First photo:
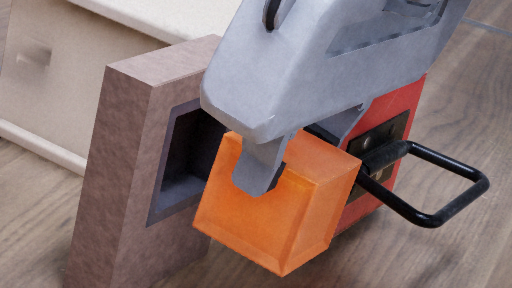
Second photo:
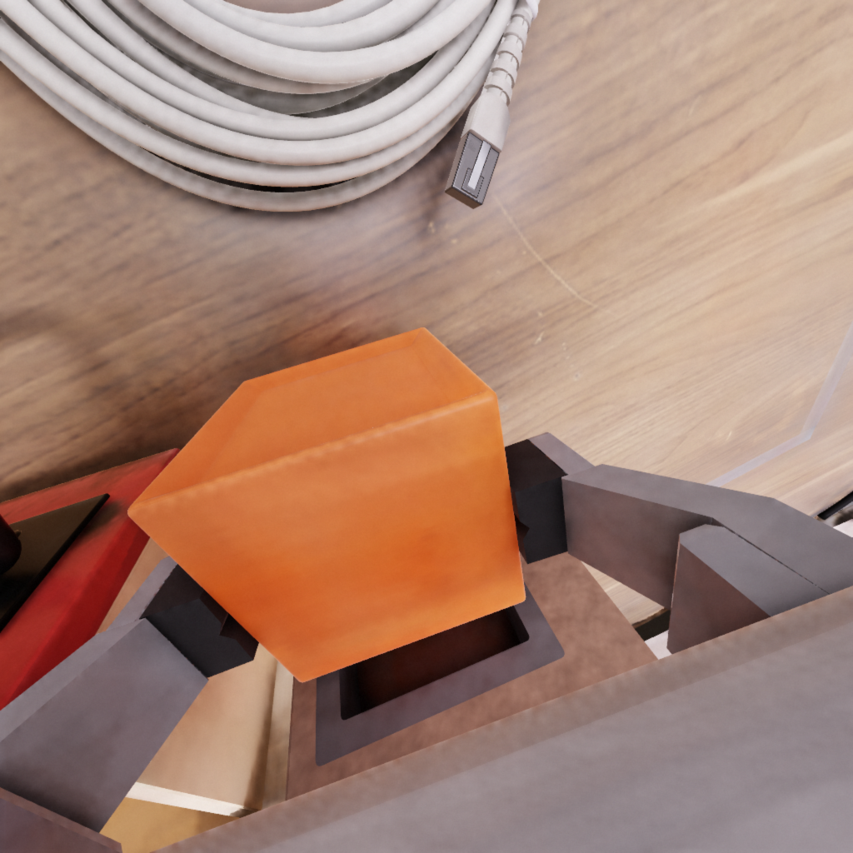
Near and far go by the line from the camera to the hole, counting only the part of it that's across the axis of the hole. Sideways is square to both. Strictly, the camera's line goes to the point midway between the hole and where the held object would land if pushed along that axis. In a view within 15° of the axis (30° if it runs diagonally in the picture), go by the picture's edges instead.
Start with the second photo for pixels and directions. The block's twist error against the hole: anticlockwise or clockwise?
The twist error is clockwise.
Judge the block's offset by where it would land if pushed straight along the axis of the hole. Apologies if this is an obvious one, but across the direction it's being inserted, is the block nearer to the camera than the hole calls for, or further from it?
nearer
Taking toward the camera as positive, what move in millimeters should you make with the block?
-1.0 mm
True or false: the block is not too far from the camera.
True
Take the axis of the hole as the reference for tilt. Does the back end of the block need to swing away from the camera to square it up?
No
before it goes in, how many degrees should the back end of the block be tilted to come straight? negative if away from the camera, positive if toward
+5°
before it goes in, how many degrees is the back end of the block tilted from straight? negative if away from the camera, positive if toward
-5°
